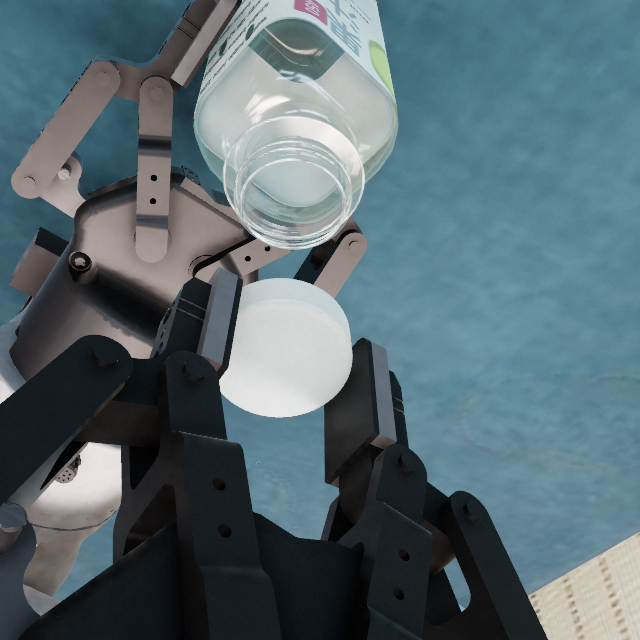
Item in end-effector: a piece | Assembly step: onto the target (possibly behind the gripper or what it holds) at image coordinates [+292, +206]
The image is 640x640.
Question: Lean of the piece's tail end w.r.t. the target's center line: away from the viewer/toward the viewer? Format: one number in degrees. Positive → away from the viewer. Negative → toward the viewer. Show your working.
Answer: If it were straight, the piece would be seen about 44° from end-on
It's seen about 34° from end-on
Its tail end leans 44 - 34 = 10° toward the viewer, so its leading end points away from the viewer
Answer: -10
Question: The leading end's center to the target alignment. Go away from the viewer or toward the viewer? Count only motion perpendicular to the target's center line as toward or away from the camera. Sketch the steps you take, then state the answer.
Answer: Leading end at (280, 338), target at (292, 206)
Gap along the axis ≈ 35.9 mm
Pushed straight on, it lands at (284, 260)
Its miss has a component of 53.6 px away from the viewer
Scale that way ≈ 2.68 px/mm
Offset = 53.6 / 2.68 = 20.0 mm
Answer: Toward
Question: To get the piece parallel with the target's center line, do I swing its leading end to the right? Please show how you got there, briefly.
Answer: Leading end at (280, 338)
10 mm back along its center line: (280, 359)
If it were straight, that would be at (278, 364)
The difference has a component of 1.5 px to the right
At about 3.75 px/mm, that's 1.5 / 3.75 = 0.4 mm
Its tail end leans asin(0.4 / 10) = 2° that way, so its leading end points to the left
Answer: Yes
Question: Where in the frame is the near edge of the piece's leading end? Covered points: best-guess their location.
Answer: (282, 277)
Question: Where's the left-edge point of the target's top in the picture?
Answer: (237, 203)
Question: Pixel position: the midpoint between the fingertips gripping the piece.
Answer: (285, 343)
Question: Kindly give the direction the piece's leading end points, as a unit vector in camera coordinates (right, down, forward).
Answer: [-0.06, -0.54, 0.84]
